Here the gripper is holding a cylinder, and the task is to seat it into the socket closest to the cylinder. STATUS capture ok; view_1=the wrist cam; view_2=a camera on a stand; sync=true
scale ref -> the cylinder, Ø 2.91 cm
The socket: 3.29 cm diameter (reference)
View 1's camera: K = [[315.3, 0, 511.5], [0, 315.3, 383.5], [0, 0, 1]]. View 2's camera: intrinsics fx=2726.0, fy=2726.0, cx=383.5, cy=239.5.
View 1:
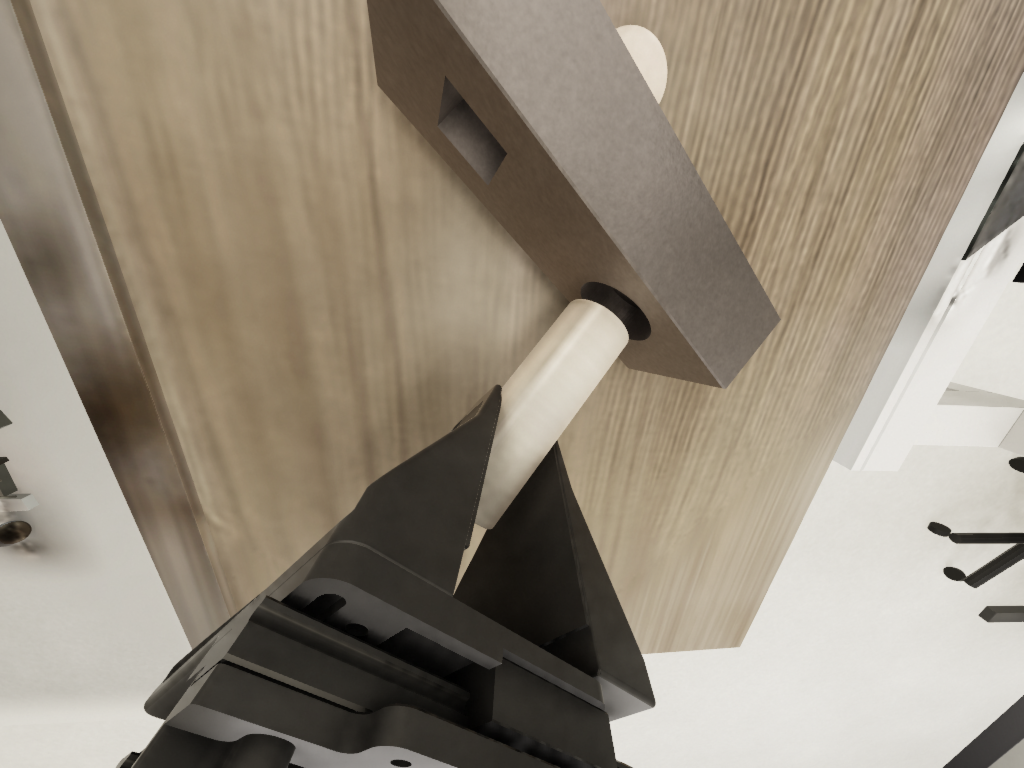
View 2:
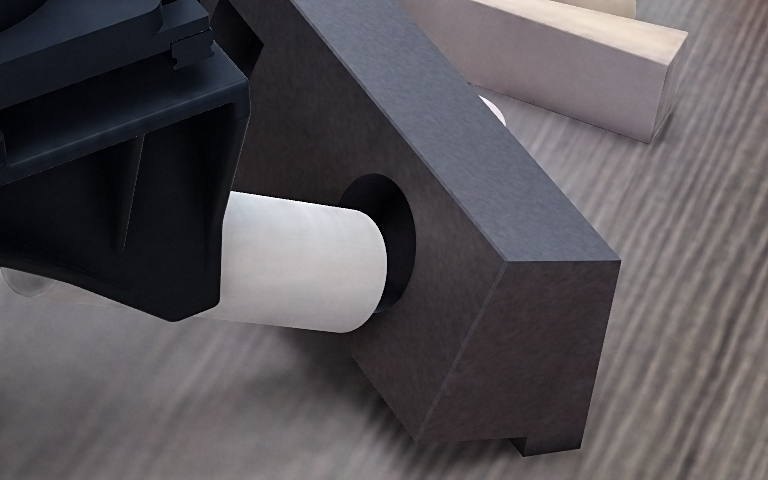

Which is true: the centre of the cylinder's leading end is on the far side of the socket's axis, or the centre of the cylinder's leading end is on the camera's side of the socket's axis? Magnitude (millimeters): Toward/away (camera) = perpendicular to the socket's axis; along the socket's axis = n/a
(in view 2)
Far side, 3.6 mm
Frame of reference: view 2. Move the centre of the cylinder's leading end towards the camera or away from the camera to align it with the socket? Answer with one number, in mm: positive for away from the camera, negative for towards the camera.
-3.6
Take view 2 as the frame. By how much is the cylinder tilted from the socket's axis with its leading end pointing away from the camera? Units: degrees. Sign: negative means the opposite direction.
4
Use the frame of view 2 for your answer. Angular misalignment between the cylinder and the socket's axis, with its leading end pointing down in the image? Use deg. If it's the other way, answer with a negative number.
6
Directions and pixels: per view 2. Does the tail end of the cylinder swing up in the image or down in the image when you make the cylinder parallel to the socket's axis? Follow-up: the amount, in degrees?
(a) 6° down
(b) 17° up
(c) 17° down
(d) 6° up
a
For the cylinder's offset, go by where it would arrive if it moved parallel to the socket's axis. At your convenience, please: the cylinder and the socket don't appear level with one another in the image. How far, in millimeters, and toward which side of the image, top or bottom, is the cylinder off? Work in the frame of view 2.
Toward the bottom, 6.6 mm
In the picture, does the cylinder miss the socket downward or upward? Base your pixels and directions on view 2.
It misses downward in the picture.
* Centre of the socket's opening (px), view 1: (613, 312)
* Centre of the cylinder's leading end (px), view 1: (597, 324)
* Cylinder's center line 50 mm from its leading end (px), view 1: (525, 418)
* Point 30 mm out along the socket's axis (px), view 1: (565, 369)
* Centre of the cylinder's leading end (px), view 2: (346, 271)
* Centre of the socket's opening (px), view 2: (372, 243)
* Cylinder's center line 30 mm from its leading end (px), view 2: (247, 258)
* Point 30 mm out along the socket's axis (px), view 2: (268, 243)
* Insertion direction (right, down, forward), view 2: [0.79, 0.00, 0.61]
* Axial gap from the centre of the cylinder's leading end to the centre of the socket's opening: 5.2 mm
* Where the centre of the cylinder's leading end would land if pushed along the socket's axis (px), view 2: (363, 271)
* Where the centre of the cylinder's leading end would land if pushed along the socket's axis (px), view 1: (604, 315)
